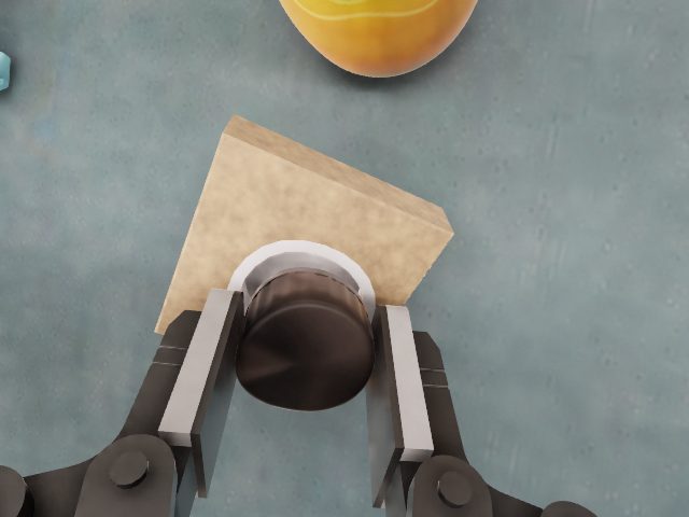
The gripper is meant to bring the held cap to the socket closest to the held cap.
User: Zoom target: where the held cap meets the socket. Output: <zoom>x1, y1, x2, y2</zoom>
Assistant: <zoom>170, 160, 410, 400</zoom>
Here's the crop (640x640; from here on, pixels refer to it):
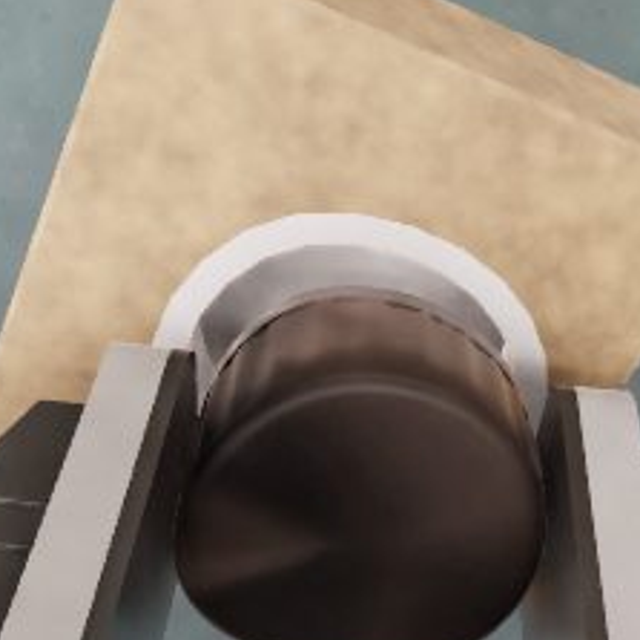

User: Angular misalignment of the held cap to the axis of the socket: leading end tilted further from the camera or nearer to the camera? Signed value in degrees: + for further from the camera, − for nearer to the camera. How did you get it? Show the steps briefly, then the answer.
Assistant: If it were straight, the held cap would be seen about 42° from end-on
It's seen about 31° from end-on
Its rear end leans 42 - 31 = 11° nearer to the camera, so its leading end points further from the camera
Final answer: 11
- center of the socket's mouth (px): (346, 388)
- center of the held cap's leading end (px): (362, 436)
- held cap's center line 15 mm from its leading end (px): (358, 530)
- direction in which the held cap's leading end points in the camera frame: [-0.06, -0.38, 0.92]
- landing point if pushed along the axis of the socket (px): (364, 394)
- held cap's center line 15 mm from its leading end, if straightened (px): (355, 558)
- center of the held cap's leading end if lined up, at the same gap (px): (343, 430)
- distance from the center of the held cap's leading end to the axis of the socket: 1.9 mm
